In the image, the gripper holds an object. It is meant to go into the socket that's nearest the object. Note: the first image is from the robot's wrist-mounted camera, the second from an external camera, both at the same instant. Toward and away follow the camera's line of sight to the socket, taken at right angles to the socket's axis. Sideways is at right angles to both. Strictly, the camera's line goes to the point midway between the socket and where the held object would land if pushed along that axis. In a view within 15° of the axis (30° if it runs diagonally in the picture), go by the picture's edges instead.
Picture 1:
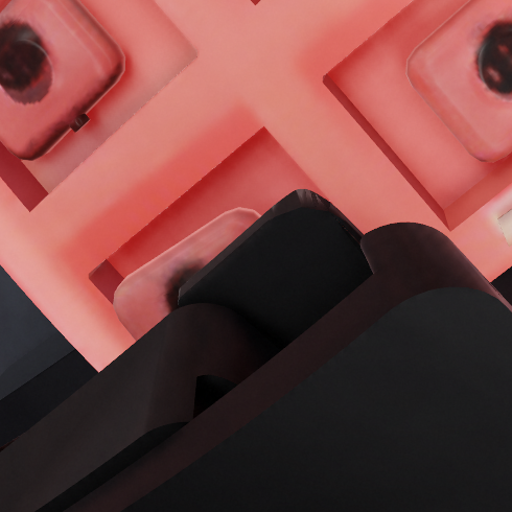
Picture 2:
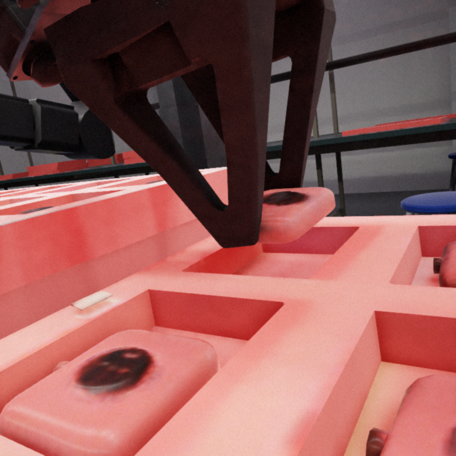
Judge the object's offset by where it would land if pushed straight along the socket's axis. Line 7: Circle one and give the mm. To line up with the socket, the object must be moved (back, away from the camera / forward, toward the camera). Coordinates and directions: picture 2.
Forward, toward the camera, 2.8 mm
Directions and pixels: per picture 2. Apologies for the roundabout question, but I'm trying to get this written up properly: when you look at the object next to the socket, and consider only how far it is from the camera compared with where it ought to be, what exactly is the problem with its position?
It's too far from the camera
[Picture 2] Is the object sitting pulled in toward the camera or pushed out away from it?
Pushed out away from the camera, 2.8 mm.
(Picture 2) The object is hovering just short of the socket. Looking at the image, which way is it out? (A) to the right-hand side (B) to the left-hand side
A
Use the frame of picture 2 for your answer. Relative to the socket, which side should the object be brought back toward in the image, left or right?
Left
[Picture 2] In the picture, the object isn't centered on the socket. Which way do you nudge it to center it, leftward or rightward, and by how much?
Leftward, 1.2 mm
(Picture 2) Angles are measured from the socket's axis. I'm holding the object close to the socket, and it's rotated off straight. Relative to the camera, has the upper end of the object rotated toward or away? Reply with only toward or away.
toward
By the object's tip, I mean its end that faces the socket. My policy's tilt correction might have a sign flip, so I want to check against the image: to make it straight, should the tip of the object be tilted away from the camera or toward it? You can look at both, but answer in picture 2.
The tip should be tilted toward the camera.
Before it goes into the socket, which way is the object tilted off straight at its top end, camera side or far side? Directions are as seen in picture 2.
Camera side
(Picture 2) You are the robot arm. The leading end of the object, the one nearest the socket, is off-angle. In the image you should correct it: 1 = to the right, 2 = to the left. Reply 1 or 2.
2
